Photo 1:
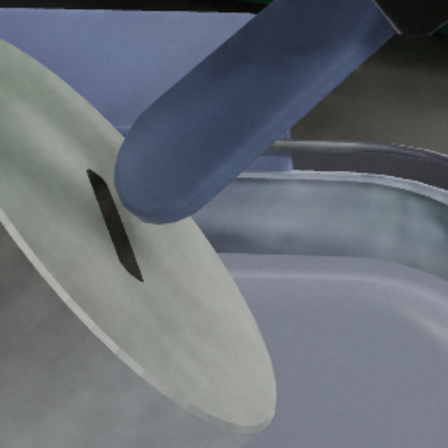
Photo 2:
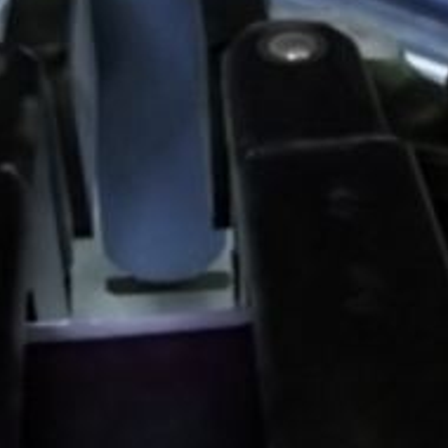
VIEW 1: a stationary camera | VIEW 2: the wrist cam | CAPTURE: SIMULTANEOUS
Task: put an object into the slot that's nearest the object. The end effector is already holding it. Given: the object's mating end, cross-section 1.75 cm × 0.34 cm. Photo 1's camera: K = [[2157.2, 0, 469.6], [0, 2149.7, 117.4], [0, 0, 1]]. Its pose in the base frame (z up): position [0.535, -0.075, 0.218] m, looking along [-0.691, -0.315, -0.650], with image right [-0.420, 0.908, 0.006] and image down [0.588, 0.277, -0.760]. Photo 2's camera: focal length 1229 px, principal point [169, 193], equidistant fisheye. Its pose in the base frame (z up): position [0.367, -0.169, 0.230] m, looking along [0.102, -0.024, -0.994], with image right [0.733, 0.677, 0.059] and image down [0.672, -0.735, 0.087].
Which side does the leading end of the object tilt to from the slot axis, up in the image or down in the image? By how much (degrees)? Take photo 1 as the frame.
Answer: Down, 1°
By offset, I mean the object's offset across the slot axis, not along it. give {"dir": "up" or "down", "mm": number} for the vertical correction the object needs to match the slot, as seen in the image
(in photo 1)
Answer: {"dir": "down", "mm": 1.3}
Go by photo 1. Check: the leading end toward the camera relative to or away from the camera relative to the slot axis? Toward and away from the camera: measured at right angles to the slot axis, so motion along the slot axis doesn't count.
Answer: Toward
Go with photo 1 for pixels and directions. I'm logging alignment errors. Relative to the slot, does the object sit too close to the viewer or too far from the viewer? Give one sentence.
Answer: It sits too close to the viewer.
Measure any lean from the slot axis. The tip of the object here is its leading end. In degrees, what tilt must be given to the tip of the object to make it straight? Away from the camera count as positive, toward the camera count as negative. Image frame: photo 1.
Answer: +3°
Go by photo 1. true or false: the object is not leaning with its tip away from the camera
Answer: true
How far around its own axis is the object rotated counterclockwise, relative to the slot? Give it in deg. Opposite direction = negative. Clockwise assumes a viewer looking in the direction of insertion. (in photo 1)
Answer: -1
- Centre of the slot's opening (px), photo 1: [114, 223]
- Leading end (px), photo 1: [122, 201]
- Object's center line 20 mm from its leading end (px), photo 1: [260, 85]
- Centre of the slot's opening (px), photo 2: [168, 283]
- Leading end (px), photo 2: [168, 277]
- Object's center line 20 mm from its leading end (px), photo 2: [157, 165]
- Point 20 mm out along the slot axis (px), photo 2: [166, 174]
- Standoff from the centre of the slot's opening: 2.6 mm
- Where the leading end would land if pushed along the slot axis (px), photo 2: [168, 290]
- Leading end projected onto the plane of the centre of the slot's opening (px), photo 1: [104, 216]
